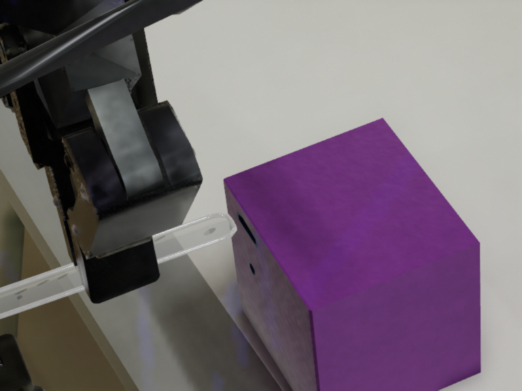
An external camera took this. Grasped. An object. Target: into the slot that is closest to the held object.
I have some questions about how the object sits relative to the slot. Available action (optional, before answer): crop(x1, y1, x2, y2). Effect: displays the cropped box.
crop(150, 170, 280, 300)
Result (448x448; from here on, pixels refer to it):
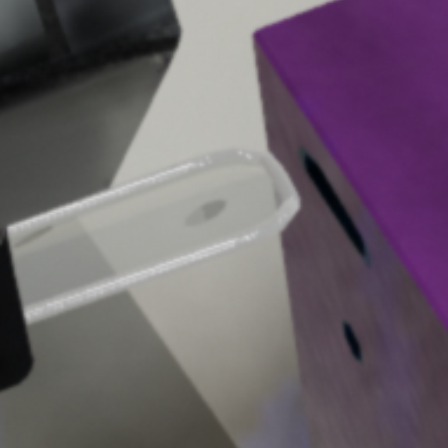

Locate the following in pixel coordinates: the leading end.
[286, 175]

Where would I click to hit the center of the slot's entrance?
[333, 201]

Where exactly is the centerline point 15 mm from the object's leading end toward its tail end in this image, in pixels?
[120, 235]

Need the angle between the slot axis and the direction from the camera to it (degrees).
77 deg

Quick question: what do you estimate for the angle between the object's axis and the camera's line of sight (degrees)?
77 deg

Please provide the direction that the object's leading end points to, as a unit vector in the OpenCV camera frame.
[0.91, -0.33, 0.25]

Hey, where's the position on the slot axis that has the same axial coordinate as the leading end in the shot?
[303, 213]

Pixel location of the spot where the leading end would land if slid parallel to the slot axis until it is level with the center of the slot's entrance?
[316, 163]

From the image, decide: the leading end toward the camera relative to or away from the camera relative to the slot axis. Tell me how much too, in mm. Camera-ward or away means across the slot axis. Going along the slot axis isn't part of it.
Away, 0.9 mm
